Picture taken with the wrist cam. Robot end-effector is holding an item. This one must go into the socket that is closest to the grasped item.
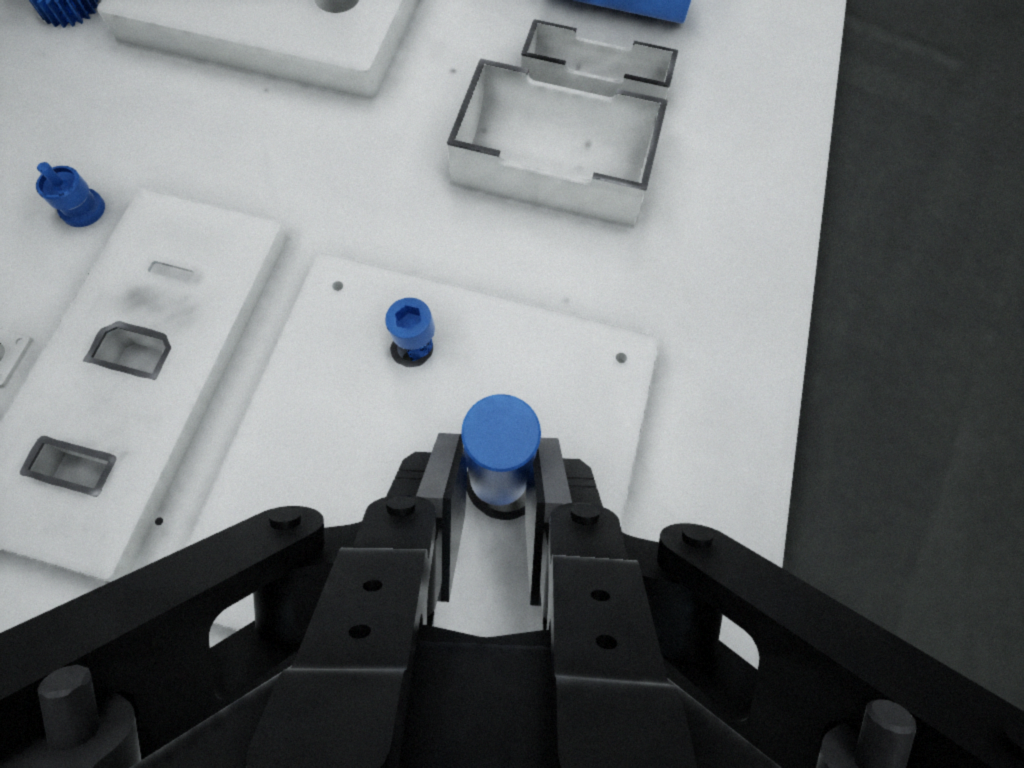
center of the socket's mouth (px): (506, 480)
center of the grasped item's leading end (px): (499, 476)
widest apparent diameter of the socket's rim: 63 px
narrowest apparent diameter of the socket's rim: 61 px
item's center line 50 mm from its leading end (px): (499, 431)
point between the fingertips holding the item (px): (496, 485)
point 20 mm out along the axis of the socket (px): (507, 461)
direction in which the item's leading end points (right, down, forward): [-0.02, 0.31, 0.95]
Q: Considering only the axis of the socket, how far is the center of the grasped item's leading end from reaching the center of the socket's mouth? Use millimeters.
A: Unclear when looking along the axis: probably 0 to 9 mm. A look from the side would help.
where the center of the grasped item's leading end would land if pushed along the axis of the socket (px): (499, 479)
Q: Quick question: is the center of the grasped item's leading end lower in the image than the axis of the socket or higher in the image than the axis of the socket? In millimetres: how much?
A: higher, 0.3 mm
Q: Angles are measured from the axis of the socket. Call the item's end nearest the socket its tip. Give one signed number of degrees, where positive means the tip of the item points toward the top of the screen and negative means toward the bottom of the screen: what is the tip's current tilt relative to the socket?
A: 4
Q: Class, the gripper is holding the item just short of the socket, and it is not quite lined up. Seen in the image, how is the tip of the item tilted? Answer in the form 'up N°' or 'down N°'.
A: up 4°
